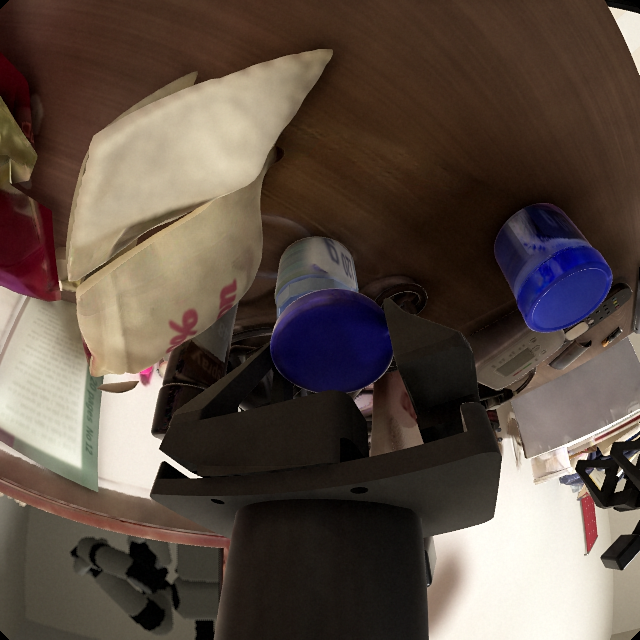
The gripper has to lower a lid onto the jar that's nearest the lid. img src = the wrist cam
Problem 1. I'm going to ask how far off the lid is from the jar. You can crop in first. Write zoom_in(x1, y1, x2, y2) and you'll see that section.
zoom_in(150, 160, 470, 480)
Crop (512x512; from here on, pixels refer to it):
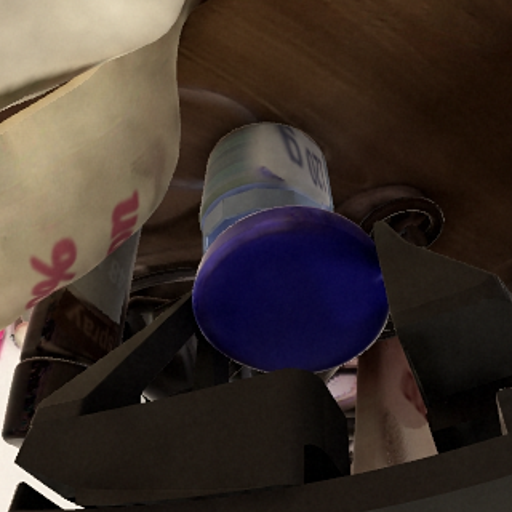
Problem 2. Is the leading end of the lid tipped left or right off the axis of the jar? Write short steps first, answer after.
Leading end at x=293, y=284
10 mm back along its center line: x=293, y=305
If it were straight, that would be at x=294, y=312
The difference has a component of 1.8 px left
At about 3.34 px/mm, that's 1.8 / 3.34 = 0.5 mm
Its tail end leans asin(0.5 / 10) = 3° that way, so its leading end points right
Answer: right
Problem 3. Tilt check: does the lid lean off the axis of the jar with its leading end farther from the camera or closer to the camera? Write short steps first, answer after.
Leading end at x=293, y=284
10 mm back along its center line: x=293, y=305
If it were straight, that would be at x=294, y=312
The difference has a component of 5.5 px closer to the camera
At about 1.7 px/mm, that's 5.5 / 1.7 = 3.2 mm
Its tail end leans asin(3.2 / 10) = 19° that way, so its leading end points farther from the camera
Answer: farther
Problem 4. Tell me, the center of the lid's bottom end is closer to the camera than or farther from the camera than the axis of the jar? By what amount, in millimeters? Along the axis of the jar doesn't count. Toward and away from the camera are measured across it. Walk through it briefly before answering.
Leading end at x=293, y=284, jar at x=267, y=252
Gap along the axis ≈ 34.8 mm
Pushed straight on, it lands at x=290, y=202
Its miss has a component of 49.0 px closer to the camera
Scale that way ≈ 1.69 px/mm
Offset = 49.0 / 1.69 = 29.0 mm
Answer: closer, 29.0 mm
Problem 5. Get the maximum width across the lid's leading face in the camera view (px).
184 px
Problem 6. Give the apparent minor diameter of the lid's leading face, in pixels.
145 px
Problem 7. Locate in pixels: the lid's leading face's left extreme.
x=202, y=283
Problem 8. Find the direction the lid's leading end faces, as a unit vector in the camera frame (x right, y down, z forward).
[0.05, -0.57, 0.82]
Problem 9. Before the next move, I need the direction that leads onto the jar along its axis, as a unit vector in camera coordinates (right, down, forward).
[-0.01, -0.80, 0.60]
